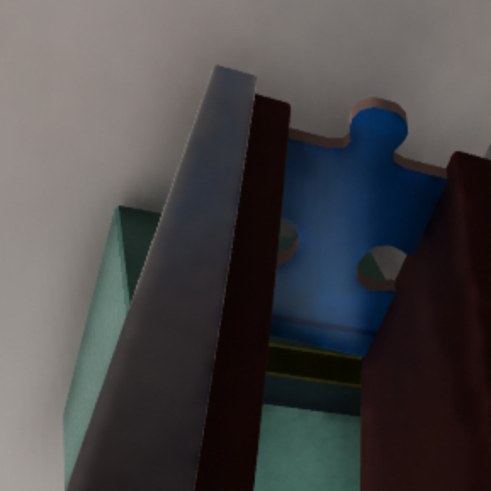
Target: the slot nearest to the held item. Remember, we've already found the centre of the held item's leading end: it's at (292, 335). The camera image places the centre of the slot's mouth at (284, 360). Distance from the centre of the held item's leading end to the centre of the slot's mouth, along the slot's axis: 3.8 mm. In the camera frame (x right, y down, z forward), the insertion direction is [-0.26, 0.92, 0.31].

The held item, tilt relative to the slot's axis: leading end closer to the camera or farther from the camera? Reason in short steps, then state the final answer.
If it were straight, the held item would be seen about 62° from end-on
It's seen about 49° from end-on
Its rear end leans 62 - 49 = 13° closer to the camera, so its leading end points farther from the camera
Answer: Farther
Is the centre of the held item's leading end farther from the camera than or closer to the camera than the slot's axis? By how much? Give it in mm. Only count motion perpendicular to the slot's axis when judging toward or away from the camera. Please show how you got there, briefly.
Leading end at (292, 335), slot at (284, 360)
Gap along the axis ≈ 3.8 mm
Pushed straight in, it lands at (280, 370)
Its miss has a component of 10.2 px closer to the camera
Scale that way ≈ 5.38 px/mm
Offset = 10.2 / 5.38 = 1.9 mm
Answer: 1.9 mm closer
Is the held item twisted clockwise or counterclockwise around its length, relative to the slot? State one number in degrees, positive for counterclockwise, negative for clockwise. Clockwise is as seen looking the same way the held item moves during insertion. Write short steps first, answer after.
Across its leading end, its midline runs from (211, 315) to (372, 353)
Matched to the slot, that would run from (211, 324) to (371, 344)
So it's rolled about 9° clockwise
Answer: -9
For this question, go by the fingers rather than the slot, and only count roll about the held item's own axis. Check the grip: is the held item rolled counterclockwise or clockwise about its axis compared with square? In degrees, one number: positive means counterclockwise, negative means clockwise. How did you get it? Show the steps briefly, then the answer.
Across its leading end, its midline runs from (211, 315) to (372, 353)
Square in the fingers, that would run from (211, 314) to (372, 355)
So it's rolled about 1° counterclockwise
Answer: +1
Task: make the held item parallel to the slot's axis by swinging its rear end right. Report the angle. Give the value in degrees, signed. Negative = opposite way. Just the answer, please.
-3
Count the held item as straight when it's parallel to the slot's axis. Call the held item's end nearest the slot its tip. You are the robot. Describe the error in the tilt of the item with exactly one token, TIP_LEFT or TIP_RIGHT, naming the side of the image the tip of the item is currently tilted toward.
TIP_LEFT
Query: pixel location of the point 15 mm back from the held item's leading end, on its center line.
(346, 205)
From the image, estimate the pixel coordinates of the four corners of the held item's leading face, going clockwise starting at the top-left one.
(212, 309), (372, 347), (372, 359), (210, 321)
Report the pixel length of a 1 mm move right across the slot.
10.9
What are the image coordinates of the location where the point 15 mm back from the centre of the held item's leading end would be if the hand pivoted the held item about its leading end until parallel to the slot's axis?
(344, 183)
